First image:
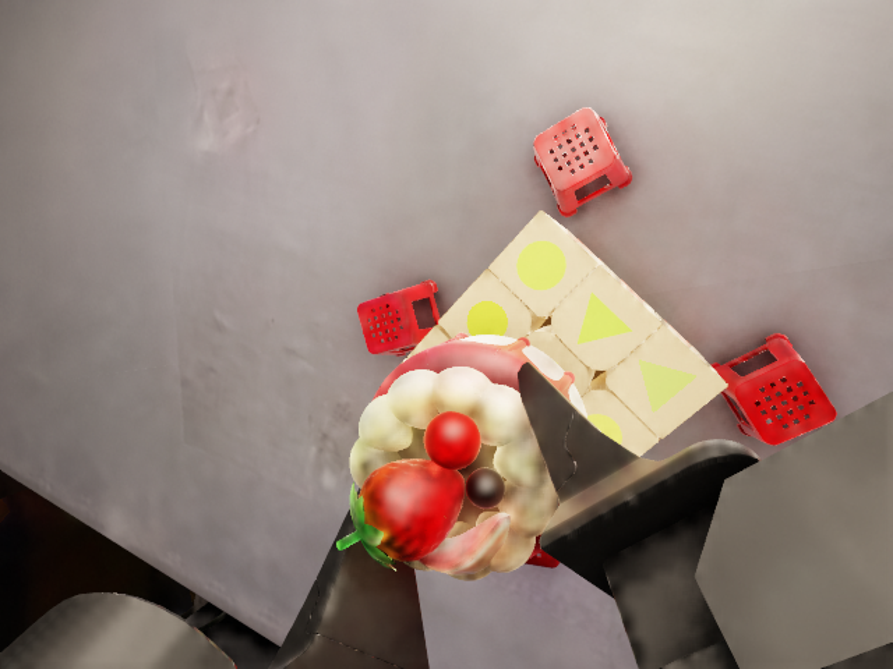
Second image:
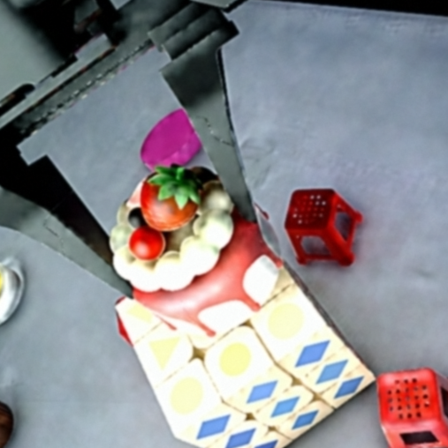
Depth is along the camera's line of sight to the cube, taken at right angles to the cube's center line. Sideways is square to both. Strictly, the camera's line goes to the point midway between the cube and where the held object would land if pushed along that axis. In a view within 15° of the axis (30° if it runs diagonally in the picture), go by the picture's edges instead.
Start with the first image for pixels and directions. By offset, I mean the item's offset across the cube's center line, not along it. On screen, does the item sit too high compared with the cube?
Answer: No

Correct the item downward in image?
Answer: No

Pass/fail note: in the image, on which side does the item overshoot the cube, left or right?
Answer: Left
